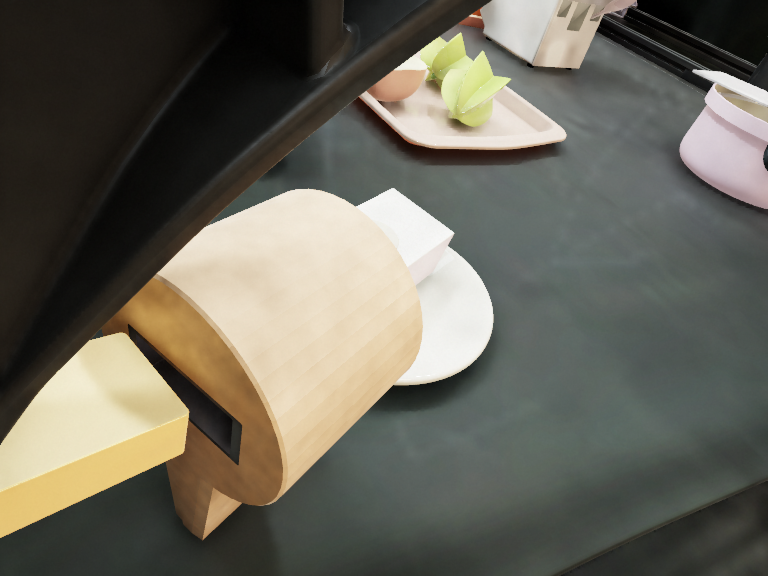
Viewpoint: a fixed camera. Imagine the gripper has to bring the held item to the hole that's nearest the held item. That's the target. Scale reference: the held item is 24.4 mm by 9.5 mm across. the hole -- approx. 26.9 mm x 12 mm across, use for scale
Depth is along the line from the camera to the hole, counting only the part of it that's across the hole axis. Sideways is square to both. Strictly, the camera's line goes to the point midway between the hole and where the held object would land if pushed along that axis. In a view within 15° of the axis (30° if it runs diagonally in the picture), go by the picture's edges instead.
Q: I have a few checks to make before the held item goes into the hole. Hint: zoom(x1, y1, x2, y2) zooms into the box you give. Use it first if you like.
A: zoom(0, 176, 400, 576)
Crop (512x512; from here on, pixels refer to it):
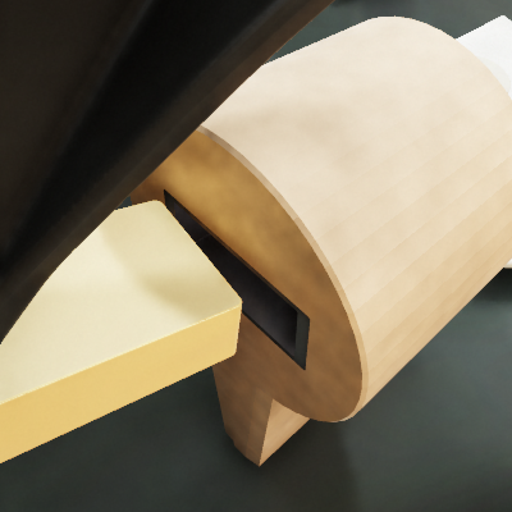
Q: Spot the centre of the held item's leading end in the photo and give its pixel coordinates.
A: (197, 272)
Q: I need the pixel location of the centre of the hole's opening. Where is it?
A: (233, 279)
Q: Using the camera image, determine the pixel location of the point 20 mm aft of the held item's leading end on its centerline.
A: (33, 330)
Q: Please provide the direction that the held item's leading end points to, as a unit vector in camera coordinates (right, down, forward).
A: [0.66, -0.20, 0.73]
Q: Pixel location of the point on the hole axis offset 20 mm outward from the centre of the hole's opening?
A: (101, 369)
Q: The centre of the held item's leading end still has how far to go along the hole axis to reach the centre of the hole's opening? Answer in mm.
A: 4 mm
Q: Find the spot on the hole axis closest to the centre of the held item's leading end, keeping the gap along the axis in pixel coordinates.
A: (207, 296)
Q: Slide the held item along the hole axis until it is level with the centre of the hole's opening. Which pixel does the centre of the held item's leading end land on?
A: (224, 255)
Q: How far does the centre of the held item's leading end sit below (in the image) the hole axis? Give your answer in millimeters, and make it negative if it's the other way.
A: -4
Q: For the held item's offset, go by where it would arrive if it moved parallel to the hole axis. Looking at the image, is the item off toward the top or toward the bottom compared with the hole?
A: It's off toward the top of the image.
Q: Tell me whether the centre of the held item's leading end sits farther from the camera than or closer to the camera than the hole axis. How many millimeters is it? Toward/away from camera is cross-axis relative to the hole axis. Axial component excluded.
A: Closer, 2 mm
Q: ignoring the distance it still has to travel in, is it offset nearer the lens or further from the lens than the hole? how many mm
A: nearer the lens, 2 mm
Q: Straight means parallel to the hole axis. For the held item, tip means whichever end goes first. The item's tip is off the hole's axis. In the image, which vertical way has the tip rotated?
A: Down
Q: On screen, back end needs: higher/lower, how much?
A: Lower, 14°
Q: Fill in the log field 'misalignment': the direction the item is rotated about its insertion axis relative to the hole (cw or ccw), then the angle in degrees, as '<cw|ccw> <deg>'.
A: ccw 5
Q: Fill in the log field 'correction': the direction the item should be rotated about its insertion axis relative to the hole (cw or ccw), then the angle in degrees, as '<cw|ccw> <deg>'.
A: cw 5
